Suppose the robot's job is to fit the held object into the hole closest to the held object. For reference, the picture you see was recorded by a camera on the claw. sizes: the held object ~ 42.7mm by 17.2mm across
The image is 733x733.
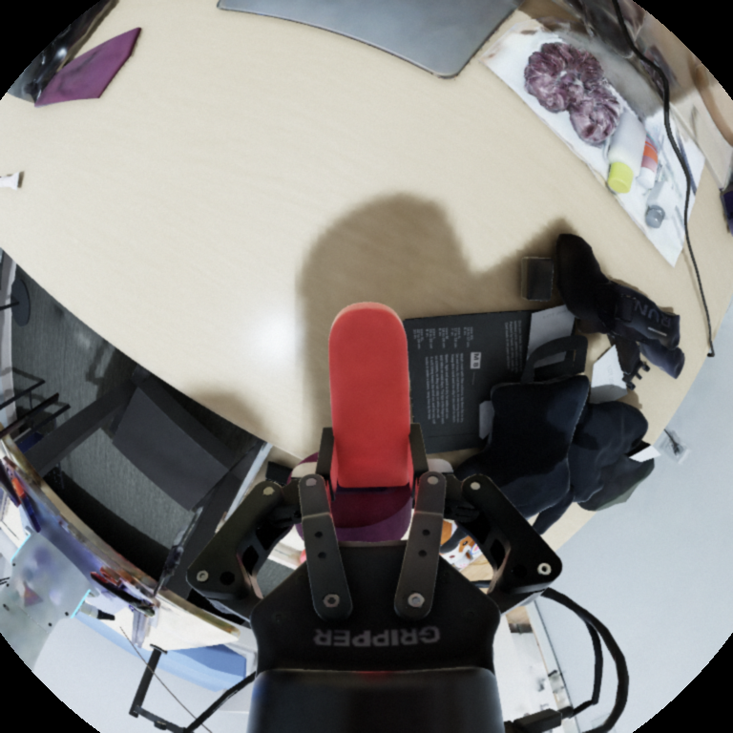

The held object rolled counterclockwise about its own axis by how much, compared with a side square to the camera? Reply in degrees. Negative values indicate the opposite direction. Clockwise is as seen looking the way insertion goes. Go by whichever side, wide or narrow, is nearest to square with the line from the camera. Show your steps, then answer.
Across its leading end, its midline runs from [338, 477] to [408, 475]
Square to the camera, that would run from [338, 477] to [408, 475]
So it's rolled about 0°
=> 0

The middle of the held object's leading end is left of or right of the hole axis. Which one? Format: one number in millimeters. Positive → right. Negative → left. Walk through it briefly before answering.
Leading end at [373, 476], hole at [349, 479]
Gap along the axis ≈ 1.7 mm
Pushed straight in, it lands at [373, 478]
Its miss has a component of 23.6 px right
Scale that way ≈ 1.63 px/mm
Offset = 23.6 / 1.63 = 14.5 mm
=> 14.5

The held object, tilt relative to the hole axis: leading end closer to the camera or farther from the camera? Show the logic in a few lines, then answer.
Leading end at [373, 476]
50 mm back along its center line: [371, 412]
If it were straight, that would be at [371, 404]
The difference has a component of 6.4 px closer to the camera
At about 0.89 px/mm, that's 6.4 / 0.89 = 7.2 mm
Its back end leans asin(7.2 / 50) = 8° that way, so its leading end points farther from the camera
=> farther

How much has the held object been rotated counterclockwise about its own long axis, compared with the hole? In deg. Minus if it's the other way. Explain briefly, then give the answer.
Across its leading end, its midline runs from [338, 477] to [408, 475]
Matched to the hole, that would run from [338, 477] to [408, 475]
So it's rolled about 0°
=> 0

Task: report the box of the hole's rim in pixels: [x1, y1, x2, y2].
[310, 468, 388, 491]

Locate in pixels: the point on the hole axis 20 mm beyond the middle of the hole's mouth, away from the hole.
[347, 453]

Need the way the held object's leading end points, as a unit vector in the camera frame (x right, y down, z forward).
[0.03, 0.88, 0.47]

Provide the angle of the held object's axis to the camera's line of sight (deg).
41°
